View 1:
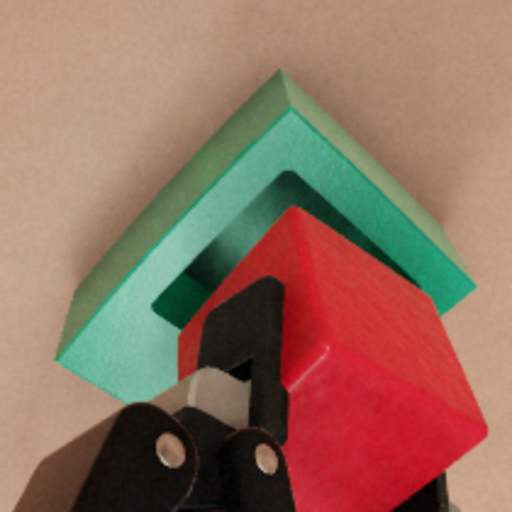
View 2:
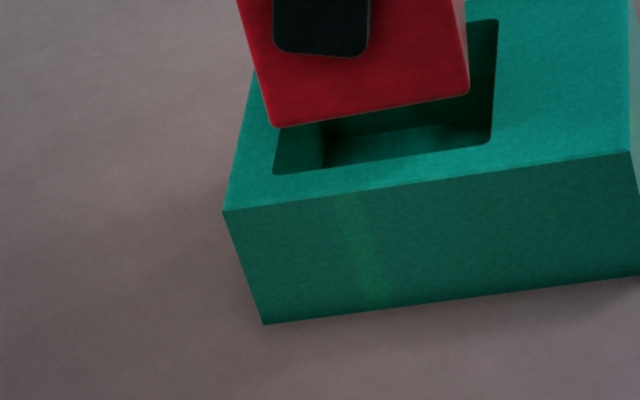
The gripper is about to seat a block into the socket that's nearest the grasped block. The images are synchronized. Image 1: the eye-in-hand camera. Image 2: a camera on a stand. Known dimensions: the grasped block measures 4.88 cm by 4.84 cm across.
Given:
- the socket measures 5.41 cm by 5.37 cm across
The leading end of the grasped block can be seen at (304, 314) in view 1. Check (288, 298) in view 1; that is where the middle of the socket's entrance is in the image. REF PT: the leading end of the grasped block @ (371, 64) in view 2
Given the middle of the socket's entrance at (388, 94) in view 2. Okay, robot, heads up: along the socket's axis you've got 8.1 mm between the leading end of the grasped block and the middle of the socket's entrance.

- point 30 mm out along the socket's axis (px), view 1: (301, 369)
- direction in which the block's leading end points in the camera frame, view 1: [-0.21, -0.68, 0.70]
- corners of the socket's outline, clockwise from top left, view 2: (296, 50), (499, 17), (490, 143), (270, 176)
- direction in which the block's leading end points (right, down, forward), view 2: [0.22, 0.82, 0.53]
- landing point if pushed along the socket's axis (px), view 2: (379, 90)
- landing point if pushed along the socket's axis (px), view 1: (301, 297)
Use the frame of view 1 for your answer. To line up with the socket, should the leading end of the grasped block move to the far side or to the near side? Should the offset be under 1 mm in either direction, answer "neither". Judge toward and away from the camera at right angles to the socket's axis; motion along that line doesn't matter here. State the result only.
neither
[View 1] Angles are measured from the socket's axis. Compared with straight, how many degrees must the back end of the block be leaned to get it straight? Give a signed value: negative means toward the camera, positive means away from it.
-3.8°
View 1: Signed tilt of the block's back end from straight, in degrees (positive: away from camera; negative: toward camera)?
+3.8°
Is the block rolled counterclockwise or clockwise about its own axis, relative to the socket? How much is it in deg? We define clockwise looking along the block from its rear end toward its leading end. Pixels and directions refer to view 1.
counterclockwise, 5.7 degrees
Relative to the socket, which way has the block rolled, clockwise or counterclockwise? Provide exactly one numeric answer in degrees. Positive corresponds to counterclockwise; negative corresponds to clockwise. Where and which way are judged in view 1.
+5.7
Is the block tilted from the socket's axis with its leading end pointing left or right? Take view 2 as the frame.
left
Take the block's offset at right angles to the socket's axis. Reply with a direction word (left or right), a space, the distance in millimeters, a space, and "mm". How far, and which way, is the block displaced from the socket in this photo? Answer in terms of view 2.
left 1.8 mm
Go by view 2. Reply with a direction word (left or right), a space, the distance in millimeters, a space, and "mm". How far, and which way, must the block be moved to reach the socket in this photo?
right 1.8 mm
